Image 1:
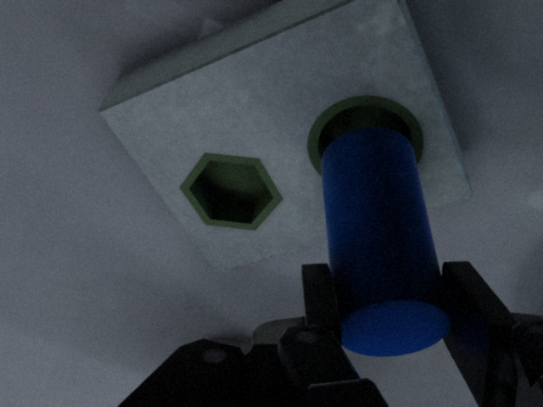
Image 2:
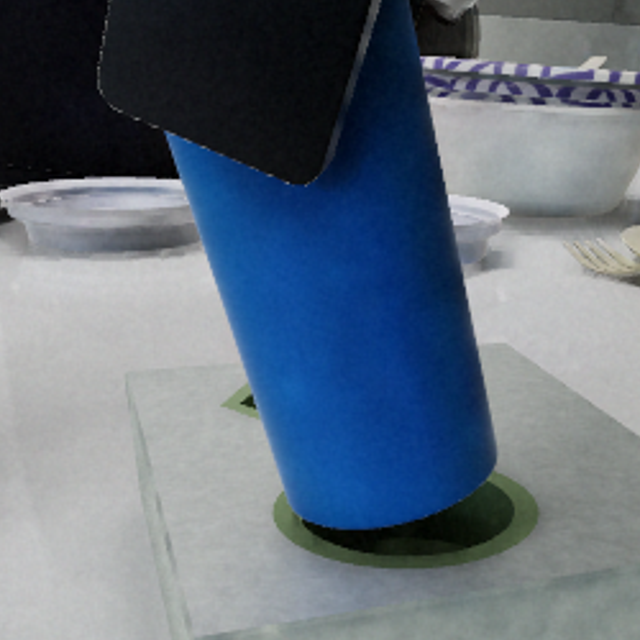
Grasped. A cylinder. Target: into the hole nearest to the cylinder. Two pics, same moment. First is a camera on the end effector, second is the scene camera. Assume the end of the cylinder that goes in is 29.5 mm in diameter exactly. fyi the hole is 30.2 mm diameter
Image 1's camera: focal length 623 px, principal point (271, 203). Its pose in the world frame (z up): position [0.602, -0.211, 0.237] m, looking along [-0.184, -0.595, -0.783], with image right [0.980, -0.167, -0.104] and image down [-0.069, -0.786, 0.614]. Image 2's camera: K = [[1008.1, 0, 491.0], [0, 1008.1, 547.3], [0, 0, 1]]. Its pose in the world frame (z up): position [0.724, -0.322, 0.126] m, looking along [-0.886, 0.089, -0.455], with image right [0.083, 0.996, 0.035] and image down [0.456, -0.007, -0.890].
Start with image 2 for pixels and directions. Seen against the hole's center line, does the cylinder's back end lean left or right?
left
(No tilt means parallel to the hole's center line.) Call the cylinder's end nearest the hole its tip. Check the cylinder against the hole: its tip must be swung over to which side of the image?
Left
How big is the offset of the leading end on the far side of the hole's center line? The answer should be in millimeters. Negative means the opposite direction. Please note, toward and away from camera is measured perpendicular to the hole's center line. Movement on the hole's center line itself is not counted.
-0.5
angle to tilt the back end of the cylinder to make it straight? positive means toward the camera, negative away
-5°
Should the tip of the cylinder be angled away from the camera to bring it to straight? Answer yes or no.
no
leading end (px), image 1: (367, 160)
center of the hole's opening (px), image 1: (364, 146)
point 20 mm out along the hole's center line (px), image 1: (365, 183)
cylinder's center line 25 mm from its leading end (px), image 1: (376, 222)
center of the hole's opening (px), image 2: (407, 506)
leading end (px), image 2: (393, 472)
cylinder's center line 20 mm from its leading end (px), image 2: (357, 335)
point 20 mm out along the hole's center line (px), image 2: (406, 367)
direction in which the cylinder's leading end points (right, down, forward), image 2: [0.17, 0.83, 0.53]
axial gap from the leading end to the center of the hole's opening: 5.3 mm
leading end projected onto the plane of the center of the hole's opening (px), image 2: (393, 508)
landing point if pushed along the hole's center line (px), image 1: (366, 151)
